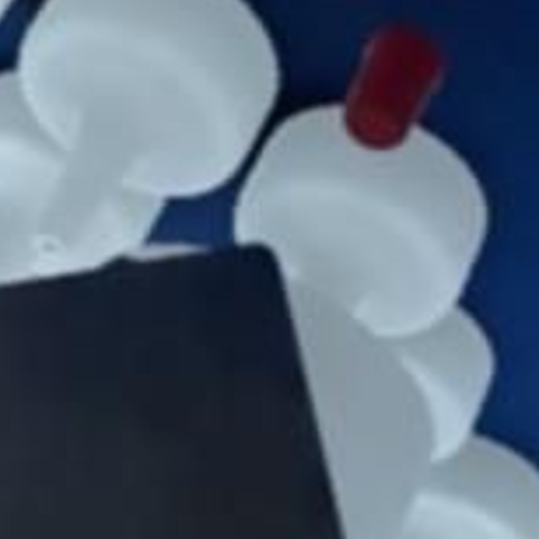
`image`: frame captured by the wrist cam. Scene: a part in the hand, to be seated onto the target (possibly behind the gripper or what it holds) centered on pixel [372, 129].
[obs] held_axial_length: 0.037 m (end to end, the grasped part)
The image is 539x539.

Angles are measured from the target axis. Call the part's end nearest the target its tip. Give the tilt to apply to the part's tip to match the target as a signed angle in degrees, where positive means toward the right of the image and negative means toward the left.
-2.8°

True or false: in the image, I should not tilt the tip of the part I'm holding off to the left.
False

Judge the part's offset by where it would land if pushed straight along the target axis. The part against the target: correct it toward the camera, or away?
away
